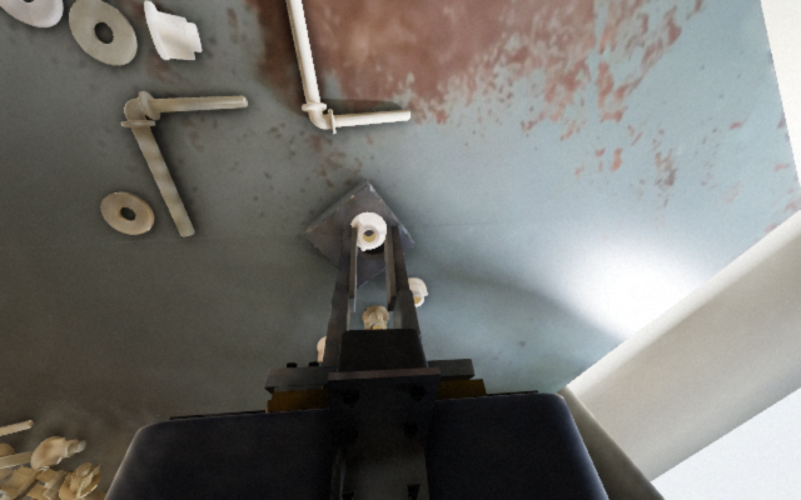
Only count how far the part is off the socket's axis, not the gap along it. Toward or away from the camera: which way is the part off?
Toward the camera
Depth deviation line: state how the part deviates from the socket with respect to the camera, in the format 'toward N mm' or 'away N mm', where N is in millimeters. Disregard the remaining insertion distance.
toward 10.7 mm
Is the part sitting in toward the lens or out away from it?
in
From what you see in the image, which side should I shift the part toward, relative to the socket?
The right
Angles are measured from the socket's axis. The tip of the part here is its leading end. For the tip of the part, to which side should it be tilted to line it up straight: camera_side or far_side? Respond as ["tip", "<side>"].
["tip", "camera_side"]
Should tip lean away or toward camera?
toward
